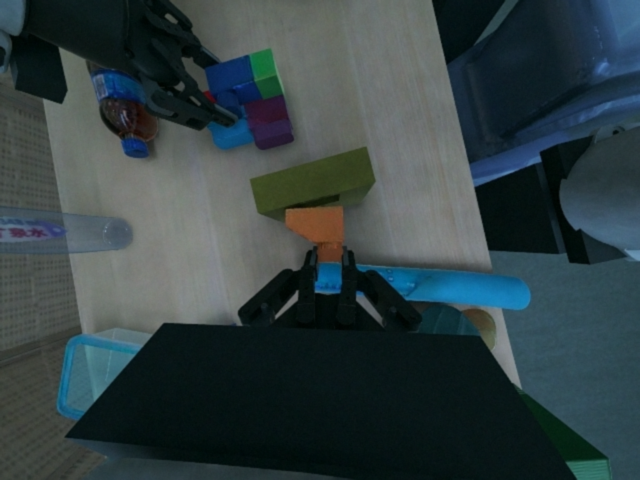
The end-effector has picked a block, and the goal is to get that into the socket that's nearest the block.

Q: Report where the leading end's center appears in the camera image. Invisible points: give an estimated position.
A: (315, 211)
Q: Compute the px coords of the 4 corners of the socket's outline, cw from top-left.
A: (283, 208), (340, 193), (339, 200), (290, 213)
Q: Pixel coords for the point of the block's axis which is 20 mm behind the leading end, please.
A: (315, 228)
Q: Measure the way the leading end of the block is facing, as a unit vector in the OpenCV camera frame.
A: [-0.03, -0.99, 0.15]
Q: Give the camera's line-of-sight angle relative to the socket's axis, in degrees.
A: 78
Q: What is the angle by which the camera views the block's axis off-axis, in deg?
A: 73
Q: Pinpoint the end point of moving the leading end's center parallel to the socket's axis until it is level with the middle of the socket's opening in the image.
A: (312, 202)
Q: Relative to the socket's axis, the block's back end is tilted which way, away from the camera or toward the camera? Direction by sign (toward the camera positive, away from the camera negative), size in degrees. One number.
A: 7
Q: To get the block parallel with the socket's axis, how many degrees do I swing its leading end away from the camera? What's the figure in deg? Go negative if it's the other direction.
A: -7
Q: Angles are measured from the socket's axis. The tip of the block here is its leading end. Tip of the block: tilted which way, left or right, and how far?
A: 12° to the right
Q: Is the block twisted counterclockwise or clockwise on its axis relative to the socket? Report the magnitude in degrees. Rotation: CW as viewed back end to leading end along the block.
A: 0 degrees
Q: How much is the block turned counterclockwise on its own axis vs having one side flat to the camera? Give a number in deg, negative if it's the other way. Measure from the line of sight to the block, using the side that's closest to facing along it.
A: 6
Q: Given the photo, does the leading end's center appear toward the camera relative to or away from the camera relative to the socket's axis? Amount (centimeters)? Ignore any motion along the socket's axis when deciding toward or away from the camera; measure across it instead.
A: Unclear from this view: somewhere between 2.40 cm toward and 0.10 cm toward. I'd look again from closer, or from another side.
